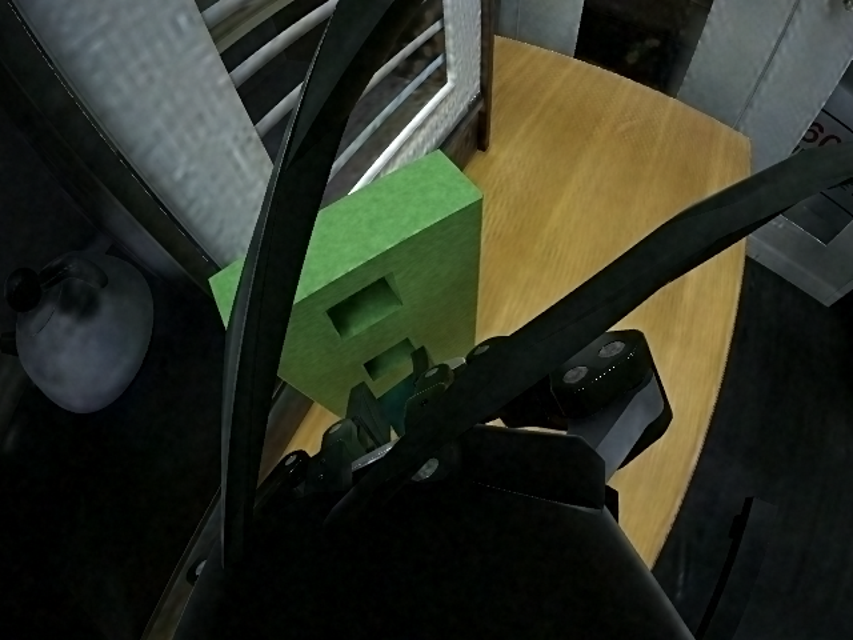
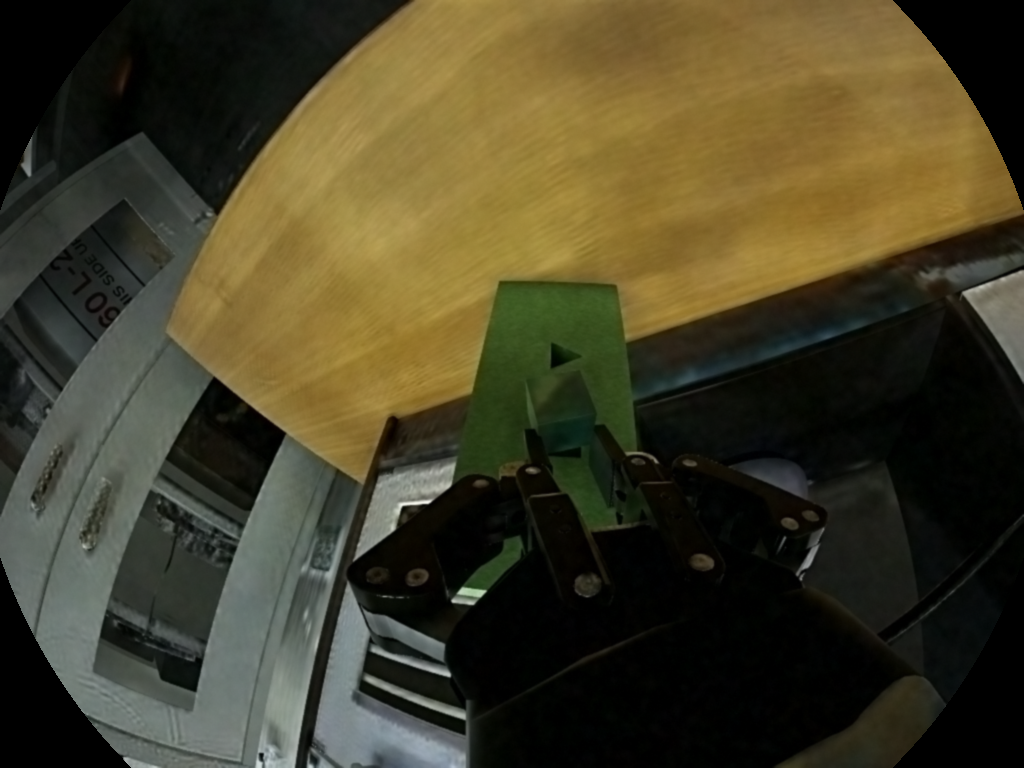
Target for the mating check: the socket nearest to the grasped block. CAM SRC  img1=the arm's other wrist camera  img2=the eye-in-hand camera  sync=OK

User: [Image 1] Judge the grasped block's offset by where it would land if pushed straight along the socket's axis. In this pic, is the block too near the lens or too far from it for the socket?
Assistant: Too near
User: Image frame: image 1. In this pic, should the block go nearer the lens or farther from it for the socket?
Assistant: Farther
